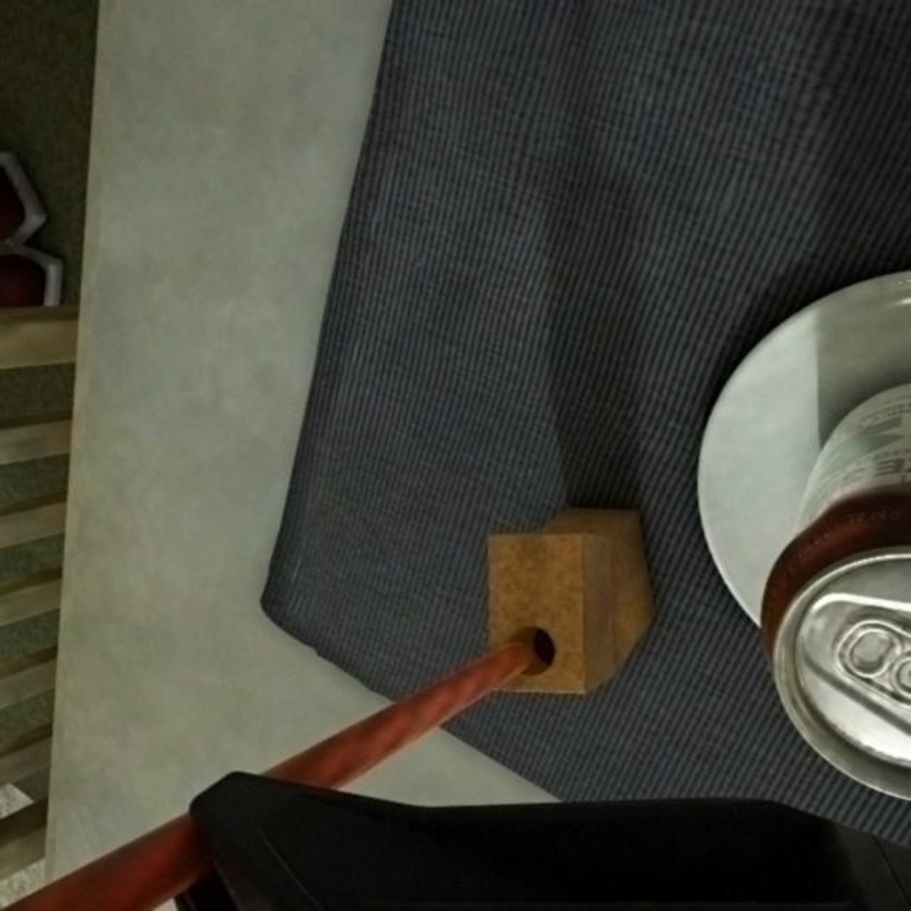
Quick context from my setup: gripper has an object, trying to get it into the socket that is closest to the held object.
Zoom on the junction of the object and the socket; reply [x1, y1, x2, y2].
[460, 580, 610, 730]
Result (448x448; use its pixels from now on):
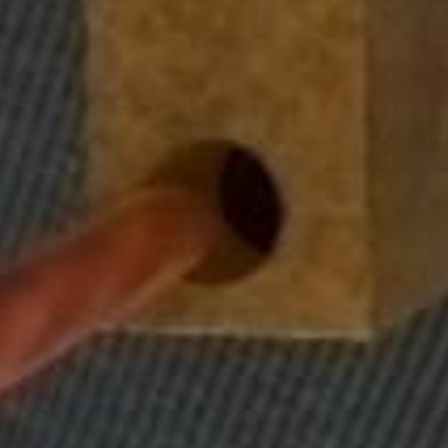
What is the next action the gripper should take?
Swing the object's tail end 2 degrees right and 5 degrees up in the image, pivoting on its leading end. Move the object 2.1 mm right. Then guide it straight in.
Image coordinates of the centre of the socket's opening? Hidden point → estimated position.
(210, 211)
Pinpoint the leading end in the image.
(169, 228)
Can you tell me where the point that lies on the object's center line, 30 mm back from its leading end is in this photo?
(66, 288)
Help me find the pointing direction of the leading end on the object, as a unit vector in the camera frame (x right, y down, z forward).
[0.35, 0.04, 0.94]
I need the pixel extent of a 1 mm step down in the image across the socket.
10.5
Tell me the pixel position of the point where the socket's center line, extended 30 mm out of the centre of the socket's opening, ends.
(127, 237)
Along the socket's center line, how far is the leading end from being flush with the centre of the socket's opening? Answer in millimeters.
Unclear from nearly end-on: about 0 to 16 mm. A side view would help.
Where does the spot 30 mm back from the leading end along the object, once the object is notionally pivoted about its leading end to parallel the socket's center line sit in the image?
(78, 256)
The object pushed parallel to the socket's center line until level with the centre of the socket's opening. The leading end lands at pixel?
(189, 222)
